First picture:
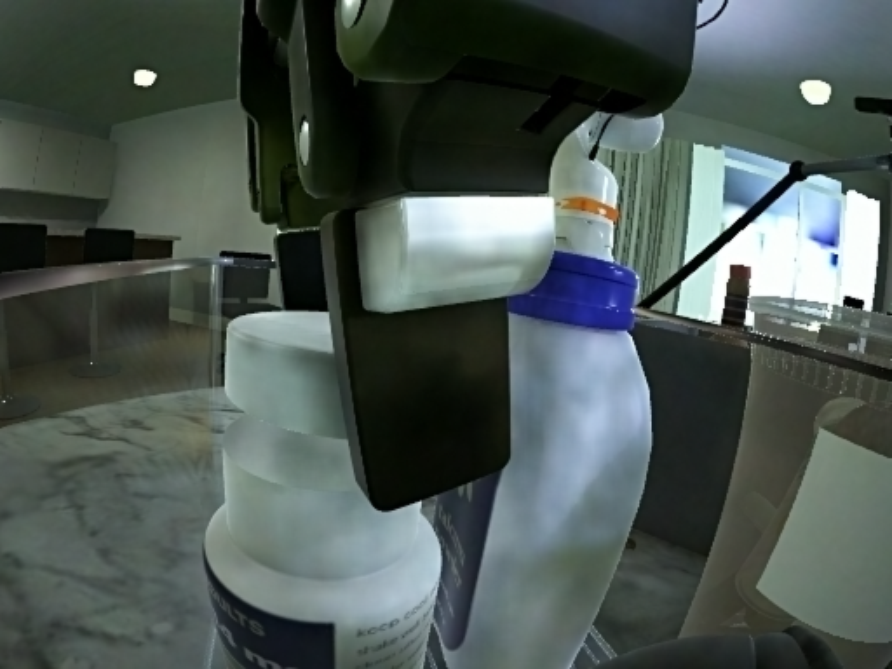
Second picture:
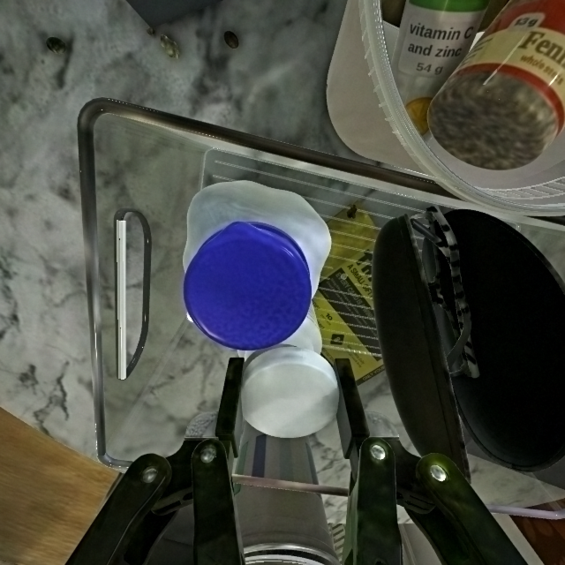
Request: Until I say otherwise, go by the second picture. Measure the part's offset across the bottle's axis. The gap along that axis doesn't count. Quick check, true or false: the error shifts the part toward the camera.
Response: True

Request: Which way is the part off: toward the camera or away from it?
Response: Toward the camera, 3.5 mm.

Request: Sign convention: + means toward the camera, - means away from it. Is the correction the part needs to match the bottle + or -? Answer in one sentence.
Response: The correction is -.

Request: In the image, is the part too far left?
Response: No

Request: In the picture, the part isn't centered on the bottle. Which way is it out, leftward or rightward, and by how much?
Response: Rightward, 4.4 mm
